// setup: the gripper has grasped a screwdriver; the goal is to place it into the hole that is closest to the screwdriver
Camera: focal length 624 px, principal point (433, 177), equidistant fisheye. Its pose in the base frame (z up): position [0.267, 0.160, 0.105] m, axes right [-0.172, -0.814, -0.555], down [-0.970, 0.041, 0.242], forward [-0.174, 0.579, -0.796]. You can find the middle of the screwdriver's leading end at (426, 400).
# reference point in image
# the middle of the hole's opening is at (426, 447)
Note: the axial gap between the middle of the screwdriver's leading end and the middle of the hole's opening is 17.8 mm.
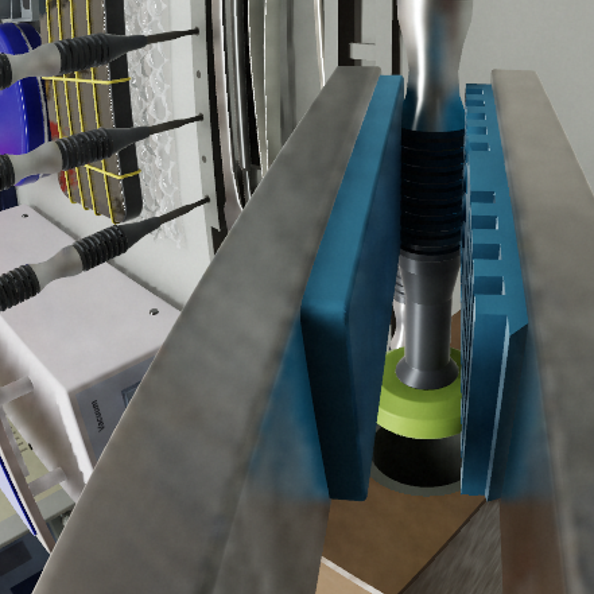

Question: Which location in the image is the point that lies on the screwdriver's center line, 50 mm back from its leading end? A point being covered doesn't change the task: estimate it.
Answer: (433, 69)
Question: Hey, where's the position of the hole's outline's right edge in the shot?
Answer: (483, 447)
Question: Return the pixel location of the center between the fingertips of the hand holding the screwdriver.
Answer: (434, 150)
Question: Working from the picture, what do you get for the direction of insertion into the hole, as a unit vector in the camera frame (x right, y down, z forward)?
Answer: [-0.01, 0.95, 0.30]
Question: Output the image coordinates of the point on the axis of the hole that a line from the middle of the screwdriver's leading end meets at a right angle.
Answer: (427, 368)
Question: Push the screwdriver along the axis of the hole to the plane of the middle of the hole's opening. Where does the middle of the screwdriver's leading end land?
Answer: (425, 480)
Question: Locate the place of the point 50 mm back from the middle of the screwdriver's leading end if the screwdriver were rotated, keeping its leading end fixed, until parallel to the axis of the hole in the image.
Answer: (429, 68)
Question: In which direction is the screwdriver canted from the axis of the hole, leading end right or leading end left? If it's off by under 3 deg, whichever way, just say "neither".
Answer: neither
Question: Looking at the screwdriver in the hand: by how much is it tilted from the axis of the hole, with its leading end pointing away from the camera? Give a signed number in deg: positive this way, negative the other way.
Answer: 1
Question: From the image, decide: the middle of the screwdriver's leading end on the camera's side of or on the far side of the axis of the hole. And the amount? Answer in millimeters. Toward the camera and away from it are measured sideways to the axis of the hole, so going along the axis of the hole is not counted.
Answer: camera's side, 9 mm
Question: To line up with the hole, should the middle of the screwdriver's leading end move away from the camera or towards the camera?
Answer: away
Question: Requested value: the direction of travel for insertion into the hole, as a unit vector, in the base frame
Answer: [-0.98, 0.22, 0.00]
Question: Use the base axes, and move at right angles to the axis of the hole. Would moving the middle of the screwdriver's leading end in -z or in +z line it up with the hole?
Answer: -z
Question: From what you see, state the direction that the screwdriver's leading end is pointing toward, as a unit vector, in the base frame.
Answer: [-0.97, 0.24, -0.01]
